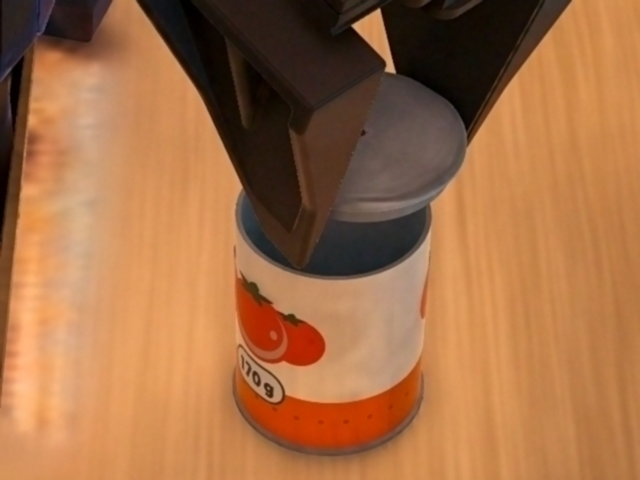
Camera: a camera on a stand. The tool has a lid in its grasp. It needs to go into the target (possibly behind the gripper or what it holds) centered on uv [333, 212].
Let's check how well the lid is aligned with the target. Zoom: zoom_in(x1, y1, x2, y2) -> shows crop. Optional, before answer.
zoom_in(190, 0, 550, 360)
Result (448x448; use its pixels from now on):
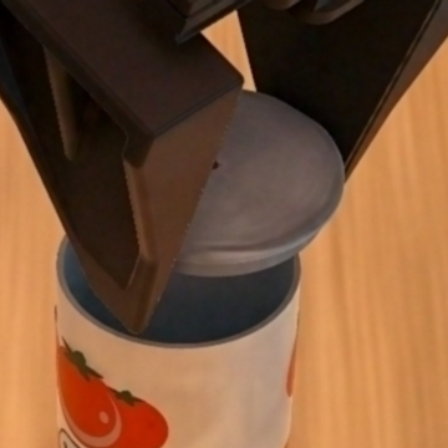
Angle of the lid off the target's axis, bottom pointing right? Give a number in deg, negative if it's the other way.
0
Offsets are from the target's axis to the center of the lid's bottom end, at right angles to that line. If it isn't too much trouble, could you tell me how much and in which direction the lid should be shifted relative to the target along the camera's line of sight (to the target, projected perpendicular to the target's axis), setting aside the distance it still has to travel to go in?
5.3 mm away from the camera
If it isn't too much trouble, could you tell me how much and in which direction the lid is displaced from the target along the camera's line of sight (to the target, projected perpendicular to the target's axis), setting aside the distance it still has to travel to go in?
5.3 mm toward the camera
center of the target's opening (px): [178, 264]
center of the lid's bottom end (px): [210, 198]
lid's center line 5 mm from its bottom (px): [211, 176]
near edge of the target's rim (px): [175, 344]
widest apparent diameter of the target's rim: 231 px
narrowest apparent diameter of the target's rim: 154 px
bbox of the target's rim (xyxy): [62, 189, 293, 344]
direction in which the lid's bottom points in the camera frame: [-0.01, 0.73, 0.68]
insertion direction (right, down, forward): [-0.02, 0.74, 0.68]
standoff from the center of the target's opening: 20.5 mm
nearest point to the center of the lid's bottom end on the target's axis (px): [181, 178]
